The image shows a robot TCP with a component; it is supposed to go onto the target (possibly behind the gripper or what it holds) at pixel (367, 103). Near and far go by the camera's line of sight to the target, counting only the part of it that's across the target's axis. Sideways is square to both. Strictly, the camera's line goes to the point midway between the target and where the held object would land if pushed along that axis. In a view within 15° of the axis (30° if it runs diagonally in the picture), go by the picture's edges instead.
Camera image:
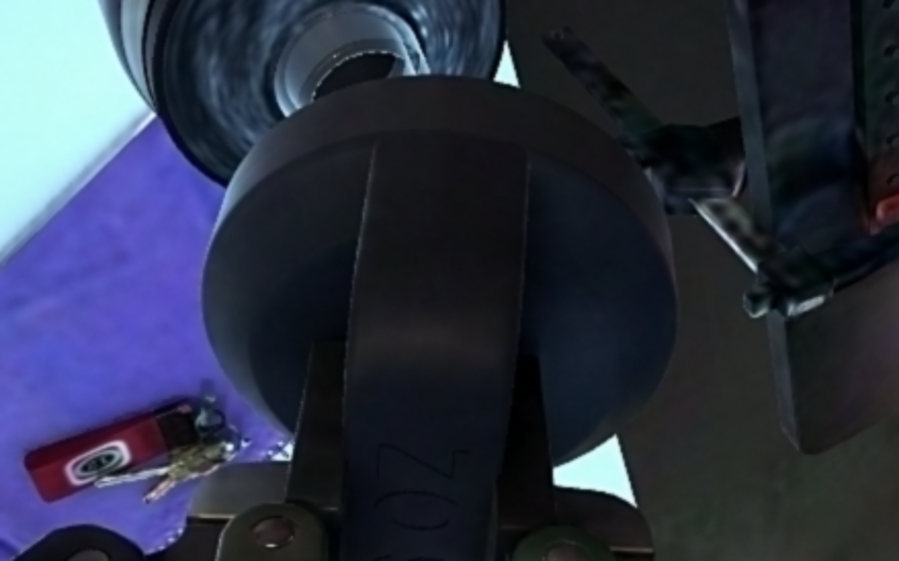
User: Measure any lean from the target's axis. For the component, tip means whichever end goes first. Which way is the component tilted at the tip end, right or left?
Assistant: Right

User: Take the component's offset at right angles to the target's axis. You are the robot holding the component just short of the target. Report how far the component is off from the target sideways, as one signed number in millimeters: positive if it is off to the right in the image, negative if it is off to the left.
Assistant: -3 mm

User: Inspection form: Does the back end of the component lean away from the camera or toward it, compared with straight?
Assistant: The back end leans 12.0° toward the camera.
